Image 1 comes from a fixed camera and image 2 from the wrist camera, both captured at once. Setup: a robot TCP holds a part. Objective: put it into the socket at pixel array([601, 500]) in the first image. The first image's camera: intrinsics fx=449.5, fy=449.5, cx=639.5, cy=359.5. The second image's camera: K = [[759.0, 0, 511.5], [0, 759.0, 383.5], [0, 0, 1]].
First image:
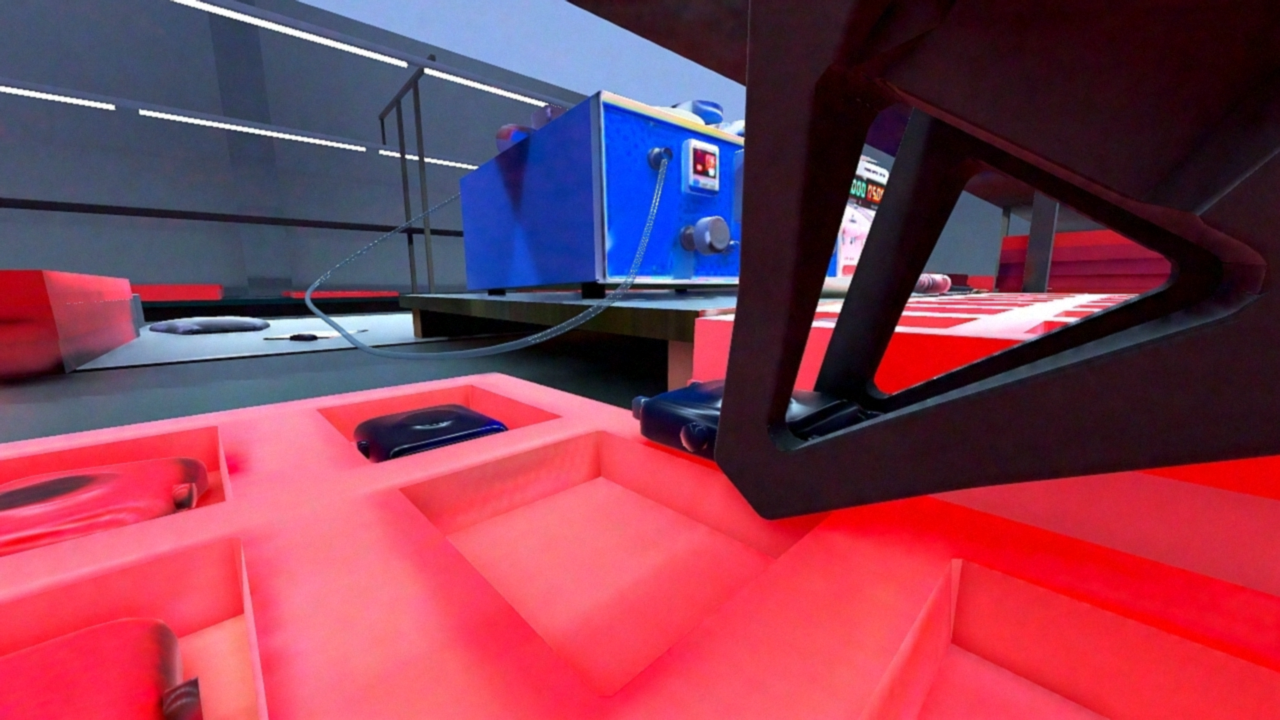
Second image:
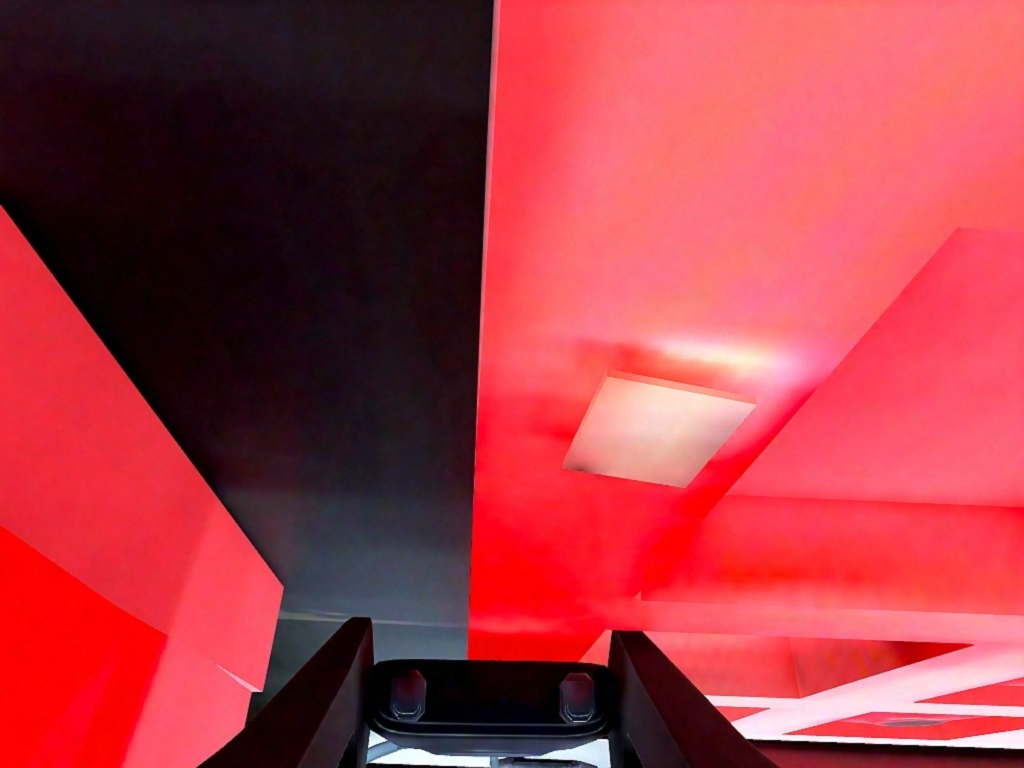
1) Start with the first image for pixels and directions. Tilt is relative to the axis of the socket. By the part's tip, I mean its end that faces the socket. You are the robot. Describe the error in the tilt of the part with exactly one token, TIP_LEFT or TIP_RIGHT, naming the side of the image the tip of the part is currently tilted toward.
TIP_RIGHT

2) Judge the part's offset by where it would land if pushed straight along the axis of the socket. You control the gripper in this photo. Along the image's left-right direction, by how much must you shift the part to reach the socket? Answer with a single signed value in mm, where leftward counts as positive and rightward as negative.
+28.1 mm

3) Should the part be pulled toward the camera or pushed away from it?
pulled

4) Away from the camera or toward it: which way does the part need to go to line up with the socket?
toward
